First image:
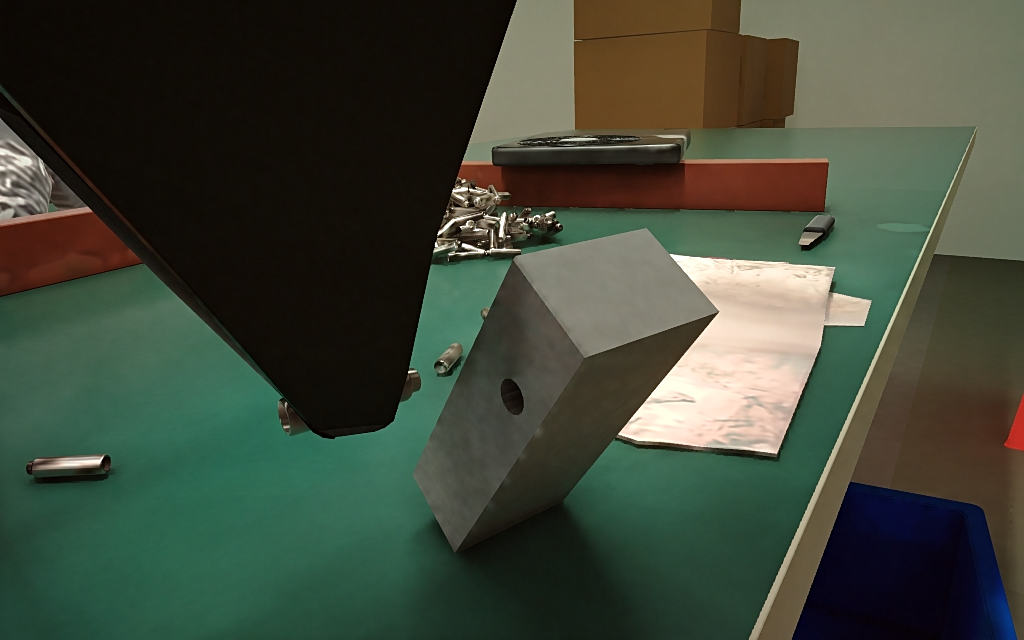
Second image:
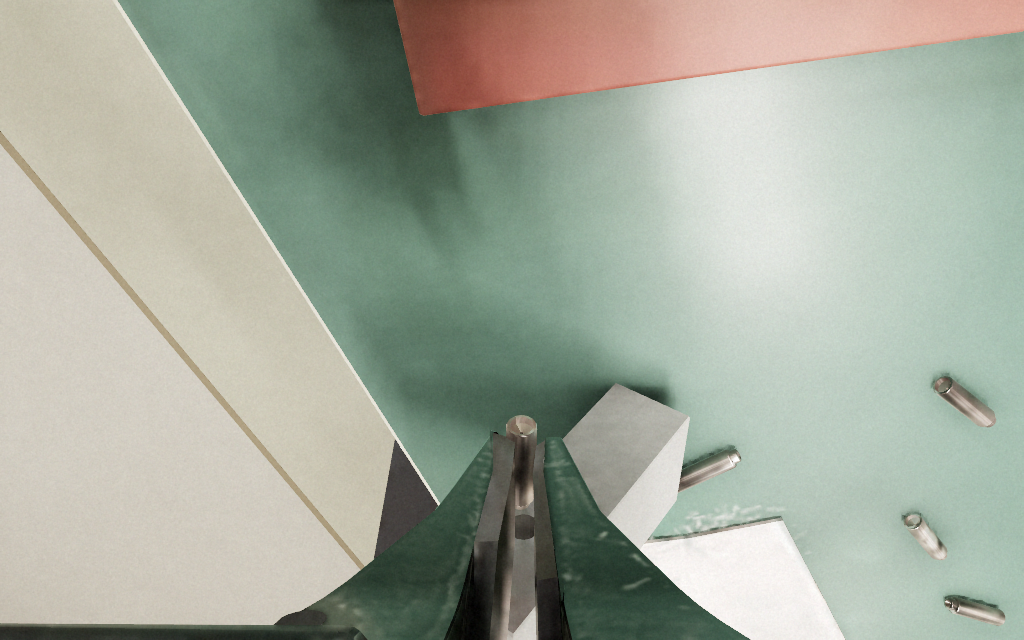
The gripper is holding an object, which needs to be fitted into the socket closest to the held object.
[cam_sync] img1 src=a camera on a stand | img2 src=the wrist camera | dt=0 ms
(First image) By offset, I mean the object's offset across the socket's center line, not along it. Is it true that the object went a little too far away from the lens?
No

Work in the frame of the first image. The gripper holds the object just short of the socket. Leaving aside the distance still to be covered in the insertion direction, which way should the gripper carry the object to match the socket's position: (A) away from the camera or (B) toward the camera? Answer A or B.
A

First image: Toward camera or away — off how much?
4.6 mm toward the camera.

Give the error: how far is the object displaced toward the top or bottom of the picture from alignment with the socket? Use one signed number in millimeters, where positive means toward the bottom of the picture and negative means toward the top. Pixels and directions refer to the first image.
-7.8 mm

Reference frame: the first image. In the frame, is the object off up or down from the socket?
up

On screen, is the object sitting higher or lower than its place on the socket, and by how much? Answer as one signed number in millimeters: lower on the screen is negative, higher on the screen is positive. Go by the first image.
+7.8 mm
